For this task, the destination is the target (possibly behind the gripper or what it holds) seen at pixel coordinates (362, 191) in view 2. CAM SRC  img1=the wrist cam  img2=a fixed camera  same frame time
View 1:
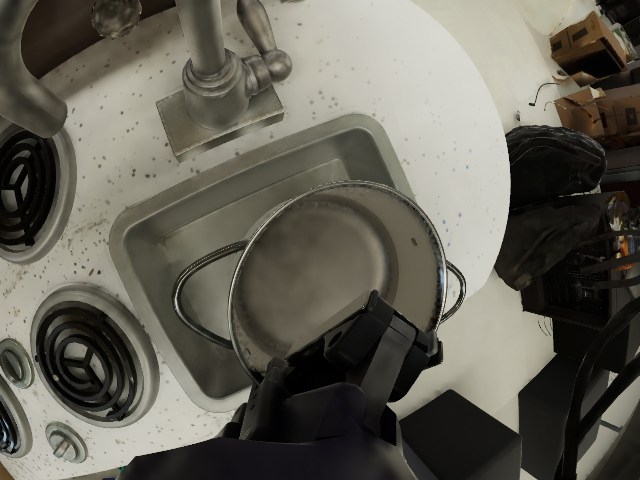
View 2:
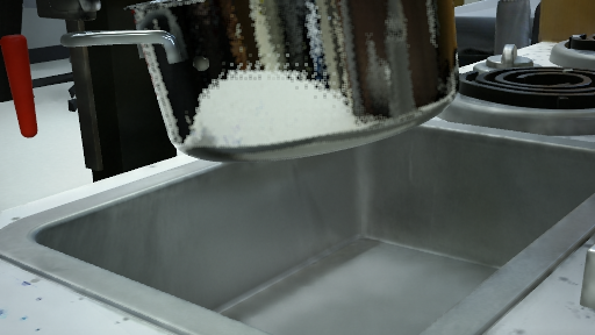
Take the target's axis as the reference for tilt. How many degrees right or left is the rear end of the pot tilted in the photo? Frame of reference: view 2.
9° left.
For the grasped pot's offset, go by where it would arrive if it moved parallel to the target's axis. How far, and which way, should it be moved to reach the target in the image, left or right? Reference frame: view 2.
18.6 mm right
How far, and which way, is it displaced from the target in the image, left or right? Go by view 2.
18.6 mm left
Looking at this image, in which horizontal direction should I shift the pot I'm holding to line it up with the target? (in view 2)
To the right.
